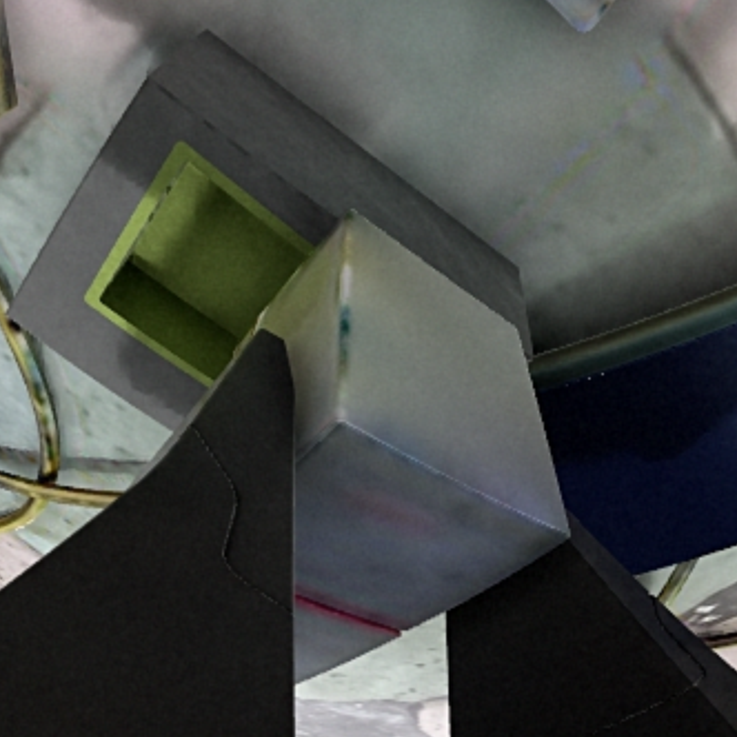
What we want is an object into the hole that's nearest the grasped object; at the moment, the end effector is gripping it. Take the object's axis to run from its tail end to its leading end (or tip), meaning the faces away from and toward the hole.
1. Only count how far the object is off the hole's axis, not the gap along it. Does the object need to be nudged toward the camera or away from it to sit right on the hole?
Away from it
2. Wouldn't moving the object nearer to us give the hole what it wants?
No
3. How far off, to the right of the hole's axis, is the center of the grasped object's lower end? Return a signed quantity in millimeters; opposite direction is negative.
26.5
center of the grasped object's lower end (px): (377, 335)
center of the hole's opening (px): (229, 303)
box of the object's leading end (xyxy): [227, 205, 529, 434]
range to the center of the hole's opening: 12.6 cm
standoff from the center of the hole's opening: 7.4 mm
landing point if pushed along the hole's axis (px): (380, 309)
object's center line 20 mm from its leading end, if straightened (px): (365, 421)
